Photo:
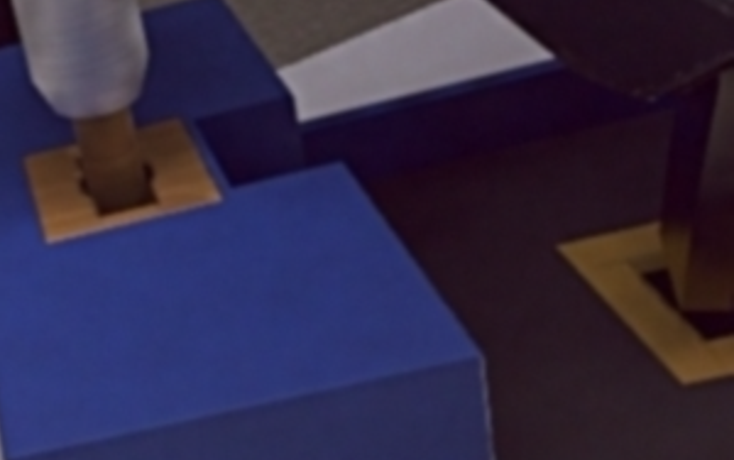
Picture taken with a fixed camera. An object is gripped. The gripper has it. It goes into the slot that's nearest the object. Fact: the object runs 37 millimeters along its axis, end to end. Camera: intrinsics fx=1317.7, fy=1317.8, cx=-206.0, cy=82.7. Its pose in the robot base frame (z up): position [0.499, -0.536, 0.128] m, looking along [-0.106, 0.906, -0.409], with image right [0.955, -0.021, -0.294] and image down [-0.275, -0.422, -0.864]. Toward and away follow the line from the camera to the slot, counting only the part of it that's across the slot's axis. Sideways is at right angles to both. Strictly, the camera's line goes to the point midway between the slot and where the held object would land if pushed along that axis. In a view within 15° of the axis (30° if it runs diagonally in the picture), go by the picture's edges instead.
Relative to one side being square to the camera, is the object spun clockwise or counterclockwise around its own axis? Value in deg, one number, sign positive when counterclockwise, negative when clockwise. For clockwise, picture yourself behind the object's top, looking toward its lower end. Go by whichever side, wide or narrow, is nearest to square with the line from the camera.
14
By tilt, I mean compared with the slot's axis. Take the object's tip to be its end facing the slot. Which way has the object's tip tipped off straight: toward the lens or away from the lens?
Away from the lens, by 8°.
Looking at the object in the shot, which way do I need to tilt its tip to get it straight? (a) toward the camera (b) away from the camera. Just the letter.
a
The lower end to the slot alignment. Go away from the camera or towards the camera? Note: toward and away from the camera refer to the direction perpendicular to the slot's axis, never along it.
Away
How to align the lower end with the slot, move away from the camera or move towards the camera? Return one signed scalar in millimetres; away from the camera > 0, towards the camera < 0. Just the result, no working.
3
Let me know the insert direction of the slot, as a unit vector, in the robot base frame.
[0.00, 0.00, -1.00]
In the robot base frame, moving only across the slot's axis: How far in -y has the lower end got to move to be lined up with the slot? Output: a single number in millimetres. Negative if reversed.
-2
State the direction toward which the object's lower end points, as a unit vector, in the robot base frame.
[0.01, 0.16, -0.99]
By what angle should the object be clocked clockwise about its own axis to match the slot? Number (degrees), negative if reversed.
-19
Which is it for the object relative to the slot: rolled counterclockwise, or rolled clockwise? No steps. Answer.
Clockwise
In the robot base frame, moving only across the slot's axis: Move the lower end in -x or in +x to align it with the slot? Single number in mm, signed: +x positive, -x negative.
2
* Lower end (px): [693, 270]
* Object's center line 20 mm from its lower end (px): [708, 126]
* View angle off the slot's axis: 52°
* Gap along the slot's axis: 5 mm
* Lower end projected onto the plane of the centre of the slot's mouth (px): [694, 307]
